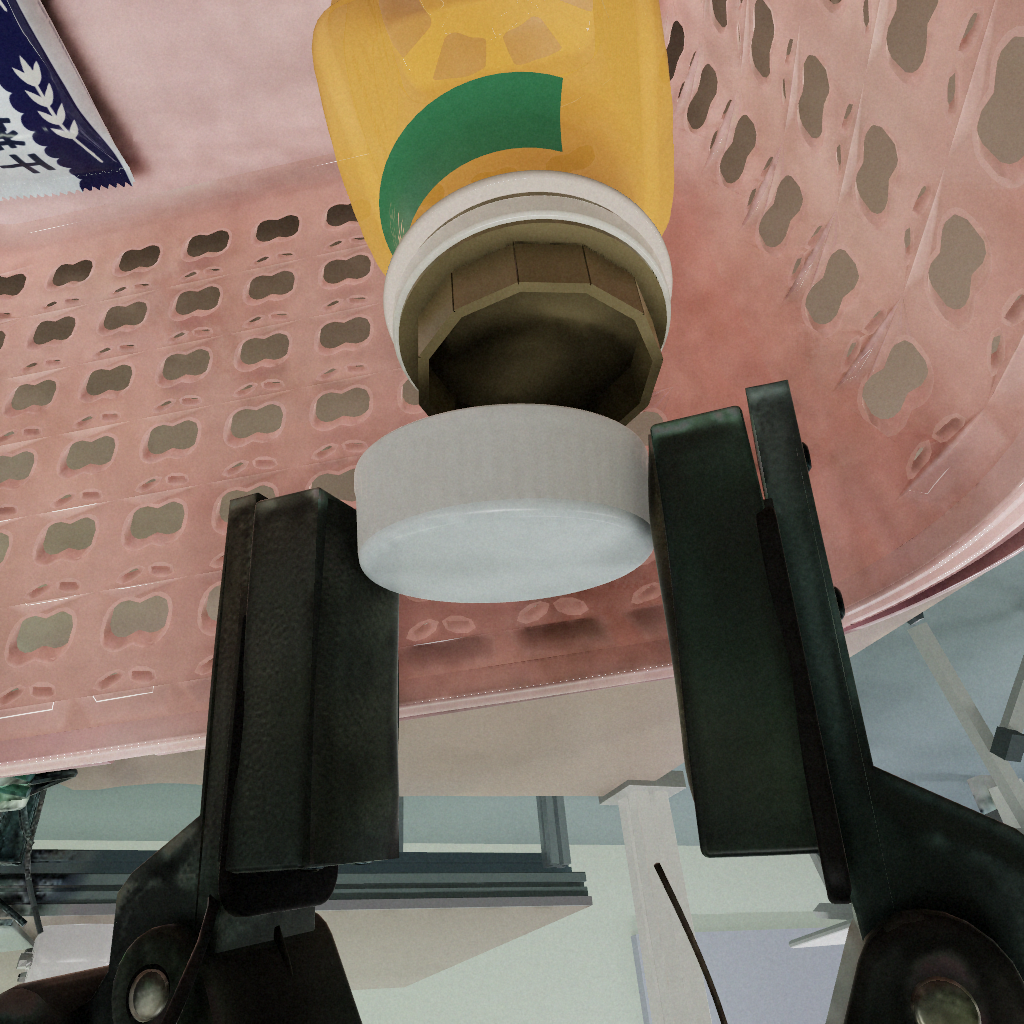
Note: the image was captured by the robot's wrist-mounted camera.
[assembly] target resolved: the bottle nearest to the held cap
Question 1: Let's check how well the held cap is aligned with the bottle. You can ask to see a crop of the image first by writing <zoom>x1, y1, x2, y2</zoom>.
<zoom>250, 130, 850, 730</zoom>
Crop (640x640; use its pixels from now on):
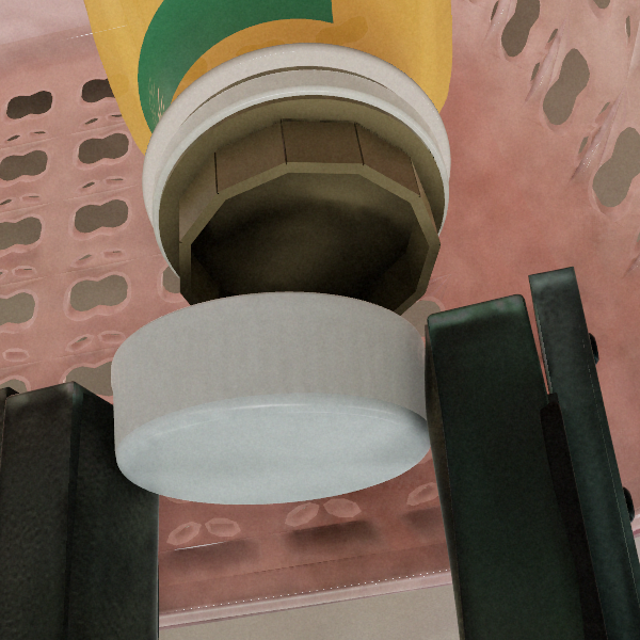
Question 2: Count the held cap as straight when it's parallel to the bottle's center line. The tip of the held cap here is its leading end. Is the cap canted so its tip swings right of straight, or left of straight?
Right
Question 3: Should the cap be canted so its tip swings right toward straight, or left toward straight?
Left
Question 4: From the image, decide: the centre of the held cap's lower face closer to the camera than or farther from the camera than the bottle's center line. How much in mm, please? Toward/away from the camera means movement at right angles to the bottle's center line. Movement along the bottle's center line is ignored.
6.4 mm farther
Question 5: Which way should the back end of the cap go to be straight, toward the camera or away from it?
Toward the camera, by 14°.
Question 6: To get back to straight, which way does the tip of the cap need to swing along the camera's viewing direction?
Away from the camera
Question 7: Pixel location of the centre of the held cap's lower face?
(268, 367)
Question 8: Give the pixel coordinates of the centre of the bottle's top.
(308, 269)
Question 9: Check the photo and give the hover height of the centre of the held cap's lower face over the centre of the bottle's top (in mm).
10.1
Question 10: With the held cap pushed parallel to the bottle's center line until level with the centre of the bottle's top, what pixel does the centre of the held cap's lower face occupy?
(263, 309)
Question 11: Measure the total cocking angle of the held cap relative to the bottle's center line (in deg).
15
